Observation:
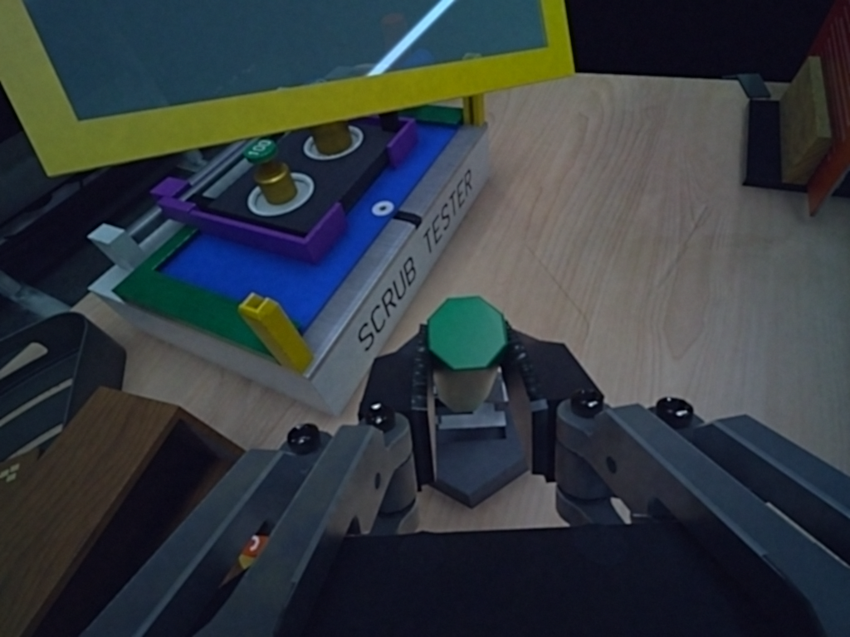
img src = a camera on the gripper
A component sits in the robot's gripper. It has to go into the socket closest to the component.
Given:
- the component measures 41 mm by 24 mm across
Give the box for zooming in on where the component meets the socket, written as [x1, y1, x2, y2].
[260, 150, 670, 560]
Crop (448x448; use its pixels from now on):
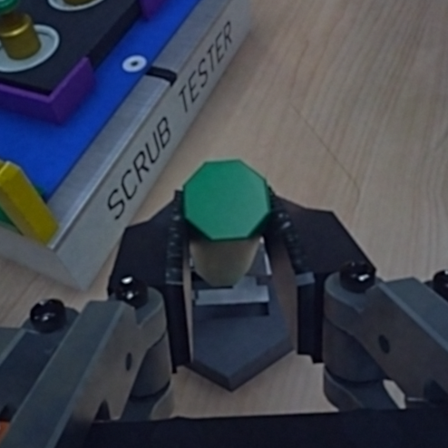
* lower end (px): (221, 278)
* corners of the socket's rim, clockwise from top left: (179, 272), (263, 266), (269, 315), (179, 321)
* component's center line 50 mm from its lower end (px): (223, 256)
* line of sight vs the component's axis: 9 degrees
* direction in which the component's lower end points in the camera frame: [0.07, 0.36, 0.93]
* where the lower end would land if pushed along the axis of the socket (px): (224, 293)
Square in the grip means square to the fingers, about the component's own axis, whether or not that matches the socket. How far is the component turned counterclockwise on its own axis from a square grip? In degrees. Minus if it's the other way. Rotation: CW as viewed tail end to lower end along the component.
-1
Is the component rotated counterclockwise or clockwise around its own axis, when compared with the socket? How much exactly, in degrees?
counterclockwise, 1 degree
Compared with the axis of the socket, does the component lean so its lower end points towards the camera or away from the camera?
away
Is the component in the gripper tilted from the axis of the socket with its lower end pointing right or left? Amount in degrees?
left, 2 degrees
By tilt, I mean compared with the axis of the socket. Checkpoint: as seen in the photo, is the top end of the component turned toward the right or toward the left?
right
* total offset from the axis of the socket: 0.8 mm
